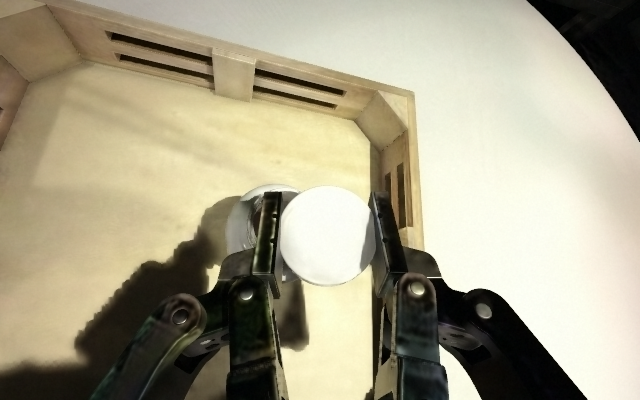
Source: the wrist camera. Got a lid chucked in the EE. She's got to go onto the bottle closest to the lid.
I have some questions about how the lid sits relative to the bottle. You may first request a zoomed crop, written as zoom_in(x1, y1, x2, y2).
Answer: zoom_in(170, 100, 410, 340)
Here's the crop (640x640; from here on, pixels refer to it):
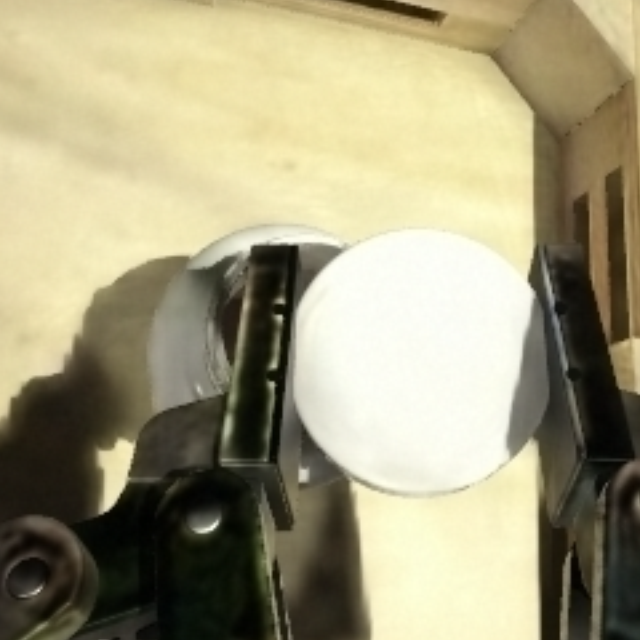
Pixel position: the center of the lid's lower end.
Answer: [417, 367]
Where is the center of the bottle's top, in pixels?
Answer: [313, 327]
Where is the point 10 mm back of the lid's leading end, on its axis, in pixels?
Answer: [420, 354]
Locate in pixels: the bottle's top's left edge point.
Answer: [211, 321]
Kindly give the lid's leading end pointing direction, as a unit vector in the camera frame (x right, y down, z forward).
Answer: [-0.02, 0.32, 0.95]
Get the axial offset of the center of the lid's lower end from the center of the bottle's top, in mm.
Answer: 14.2
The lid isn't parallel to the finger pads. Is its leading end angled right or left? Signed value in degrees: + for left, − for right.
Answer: 0
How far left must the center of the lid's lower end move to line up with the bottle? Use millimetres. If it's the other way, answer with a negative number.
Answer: 14.5
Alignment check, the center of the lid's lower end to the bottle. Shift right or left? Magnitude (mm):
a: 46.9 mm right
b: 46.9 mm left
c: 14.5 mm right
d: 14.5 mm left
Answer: d
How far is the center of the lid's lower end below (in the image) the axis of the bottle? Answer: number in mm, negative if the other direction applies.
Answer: 8.5
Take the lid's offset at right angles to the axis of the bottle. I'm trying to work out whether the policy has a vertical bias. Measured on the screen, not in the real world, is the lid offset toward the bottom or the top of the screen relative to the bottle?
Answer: Bottom
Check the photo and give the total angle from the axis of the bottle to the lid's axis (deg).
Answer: 16
